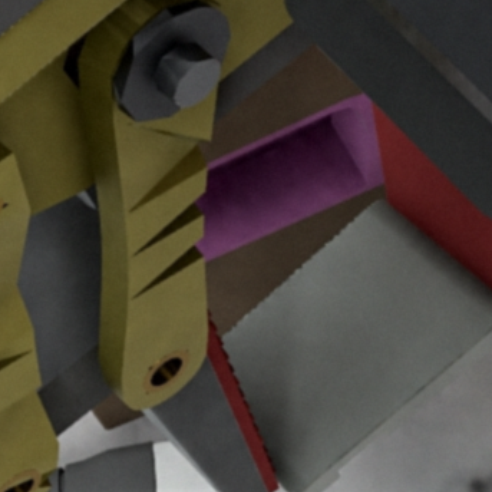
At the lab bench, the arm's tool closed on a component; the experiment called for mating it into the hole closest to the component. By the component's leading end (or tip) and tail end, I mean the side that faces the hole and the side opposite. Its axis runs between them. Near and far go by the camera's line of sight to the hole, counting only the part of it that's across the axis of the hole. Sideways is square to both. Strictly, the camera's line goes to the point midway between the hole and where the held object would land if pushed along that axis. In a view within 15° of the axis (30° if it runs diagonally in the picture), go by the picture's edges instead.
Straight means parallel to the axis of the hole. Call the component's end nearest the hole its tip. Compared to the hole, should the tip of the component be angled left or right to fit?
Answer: Right.

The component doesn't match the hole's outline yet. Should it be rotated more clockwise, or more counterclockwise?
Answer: It should be rotated more clockwise.

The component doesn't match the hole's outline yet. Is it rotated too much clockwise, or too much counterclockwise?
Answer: It's rotated too much counterclockwise.

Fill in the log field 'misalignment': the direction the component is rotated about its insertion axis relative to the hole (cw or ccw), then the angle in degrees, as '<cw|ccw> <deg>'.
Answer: ccw 6

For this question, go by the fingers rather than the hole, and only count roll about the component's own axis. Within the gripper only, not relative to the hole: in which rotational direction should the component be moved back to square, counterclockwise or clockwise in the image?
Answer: Clockwise

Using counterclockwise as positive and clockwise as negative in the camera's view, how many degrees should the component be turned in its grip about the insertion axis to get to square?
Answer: -9°
